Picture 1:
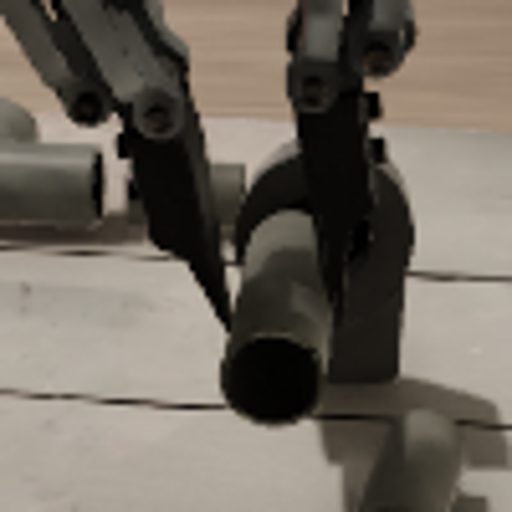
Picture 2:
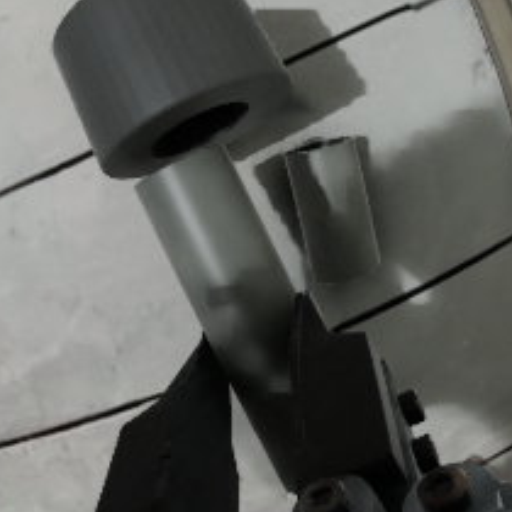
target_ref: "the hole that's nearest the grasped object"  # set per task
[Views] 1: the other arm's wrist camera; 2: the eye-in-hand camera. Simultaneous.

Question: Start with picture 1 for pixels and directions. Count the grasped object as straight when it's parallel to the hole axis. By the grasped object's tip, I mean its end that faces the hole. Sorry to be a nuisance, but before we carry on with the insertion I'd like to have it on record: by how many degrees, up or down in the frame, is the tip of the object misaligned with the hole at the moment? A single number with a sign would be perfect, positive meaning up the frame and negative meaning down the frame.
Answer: +7°

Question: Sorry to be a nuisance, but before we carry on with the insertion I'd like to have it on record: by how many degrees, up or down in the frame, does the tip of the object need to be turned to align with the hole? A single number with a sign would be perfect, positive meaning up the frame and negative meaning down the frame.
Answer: -7°

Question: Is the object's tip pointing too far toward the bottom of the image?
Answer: No

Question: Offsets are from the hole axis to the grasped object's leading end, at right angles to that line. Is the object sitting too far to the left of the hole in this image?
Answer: Yes

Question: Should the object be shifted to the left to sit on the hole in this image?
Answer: No

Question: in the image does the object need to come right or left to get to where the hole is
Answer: right

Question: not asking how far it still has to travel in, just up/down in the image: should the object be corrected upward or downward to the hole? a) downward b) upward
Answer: b

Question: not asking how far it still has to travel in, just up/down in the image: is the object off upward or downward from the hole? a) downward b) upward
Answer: a

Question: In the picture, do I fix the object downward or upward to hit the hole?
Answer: Fix it upward in the picture.
